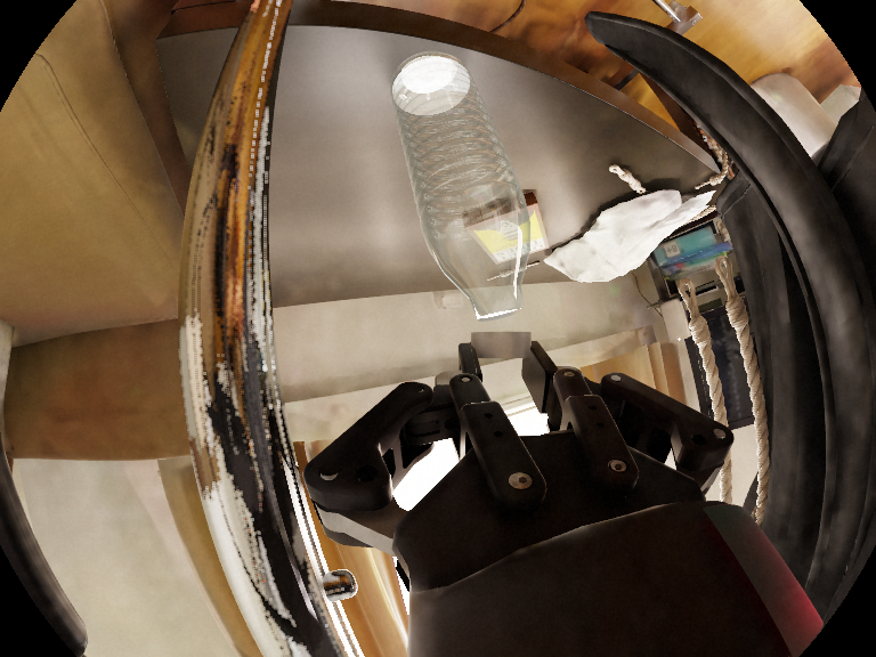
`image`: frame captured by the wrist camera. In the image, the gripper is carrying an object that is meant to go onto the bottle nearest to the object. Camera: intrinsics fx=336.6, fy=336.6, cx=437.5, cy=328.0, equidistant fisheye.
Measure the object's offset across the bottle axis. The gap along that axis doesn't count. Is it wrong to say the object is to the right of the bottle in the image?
Yes
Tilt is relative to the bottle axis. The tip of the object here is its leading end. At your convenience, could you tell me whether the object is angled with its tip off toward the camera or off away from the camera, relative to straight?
Toward
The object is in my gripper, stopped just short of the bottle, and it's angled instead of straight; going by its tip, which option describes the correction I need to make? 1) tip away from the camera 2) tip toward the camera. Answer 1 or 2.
1
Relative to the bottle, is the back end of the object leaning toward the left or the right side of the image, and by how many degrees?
Toward the left side, 13.9 degrees
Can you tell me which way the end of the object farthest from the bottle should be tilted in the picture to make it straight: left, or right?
Right
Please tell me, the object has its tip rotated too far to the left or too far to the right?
Too far to the right.
